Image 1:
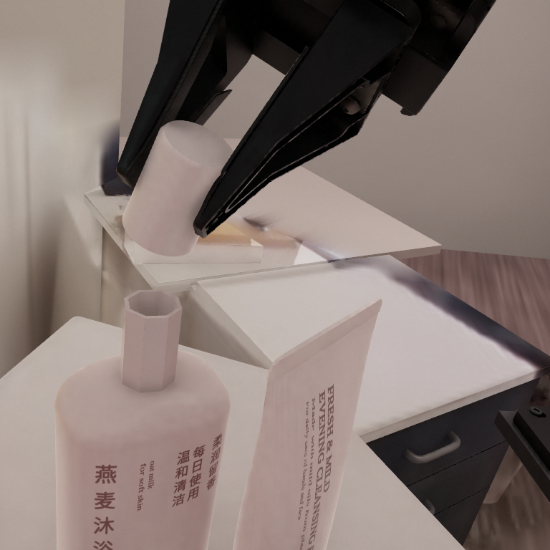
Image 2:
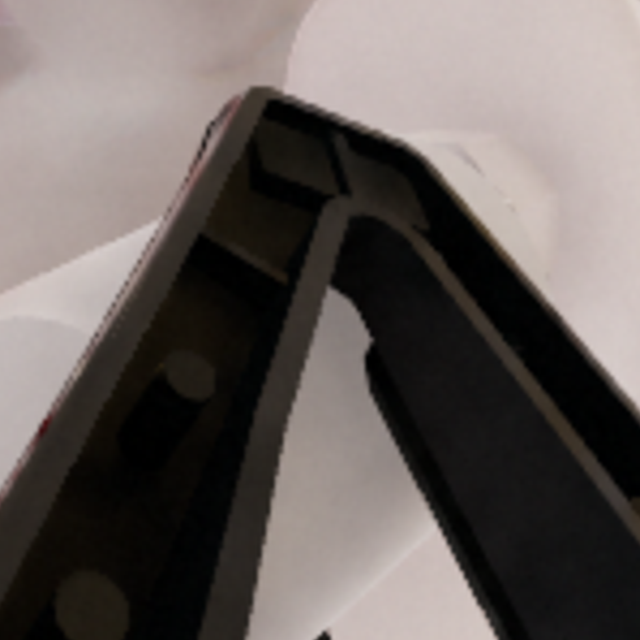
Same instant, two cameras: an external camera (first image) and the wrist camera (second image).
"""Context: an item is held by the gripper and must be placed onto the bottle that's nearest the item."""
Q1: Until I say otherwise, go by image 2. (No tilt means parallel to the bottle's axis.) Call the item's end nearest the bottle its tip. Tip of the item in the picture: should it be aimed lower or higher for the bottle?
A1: lower
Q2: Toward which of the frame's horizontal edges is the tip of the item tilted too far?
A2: Toward the top edge
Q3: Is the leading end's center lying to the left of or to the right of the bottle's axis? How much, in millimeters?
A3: 4.7 mm right
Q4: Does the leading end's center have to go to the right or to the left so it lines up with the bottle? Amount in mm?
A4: 4.7 mm left
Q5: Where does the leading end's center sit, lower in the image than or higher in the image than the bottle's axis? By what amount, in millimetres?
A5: 1.4 mm lower
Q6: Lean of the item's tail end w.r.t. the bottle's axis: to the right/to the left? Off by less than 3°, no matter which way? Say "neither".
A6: left
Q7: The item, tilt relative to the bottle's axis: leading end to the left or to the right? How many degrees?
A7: 19° right
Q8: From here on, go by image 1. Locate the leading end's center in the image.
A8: (159, 229)
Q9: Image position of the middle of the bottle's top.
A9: (153, 303)
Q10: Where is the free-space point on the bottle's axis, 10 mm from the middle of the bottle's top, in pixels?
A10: (155, 278)
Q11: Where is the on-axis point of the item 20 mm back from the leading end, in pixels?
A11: (181, 184)
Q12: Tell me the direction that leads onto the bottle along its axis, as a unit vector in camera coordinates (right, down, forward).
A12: [-0.16, 0.88, 0.44]
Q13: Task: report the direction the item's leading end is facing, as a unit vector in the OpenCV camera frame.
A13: [-0.46, 0.67, 0.58]
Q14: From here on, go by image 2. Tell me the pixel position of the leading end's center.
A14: (398, 307)
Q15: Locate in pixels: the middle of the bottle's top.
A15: (411, 250)
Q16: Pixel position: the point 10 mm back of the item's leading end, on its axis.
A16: (324, 356)
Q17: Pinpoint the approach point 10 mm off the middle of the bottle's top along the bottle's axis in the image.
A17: (387, 261)
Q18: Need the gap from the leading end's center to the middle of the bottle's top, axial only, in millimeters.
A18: 26.5
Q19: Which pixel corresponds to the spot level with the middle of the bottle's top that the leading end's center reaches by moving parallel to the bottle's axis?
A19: (461, 268)
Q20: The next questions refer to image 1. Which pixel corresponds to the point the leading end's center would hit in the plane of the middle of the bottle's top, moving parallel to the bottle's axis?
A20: (154, 296)
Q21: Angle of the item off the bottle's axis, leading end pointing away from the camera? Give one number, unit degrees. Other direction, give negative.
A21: +16
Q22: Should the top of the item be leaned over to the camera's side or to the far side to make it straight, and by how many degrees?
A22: To the far side, 16 degrees.
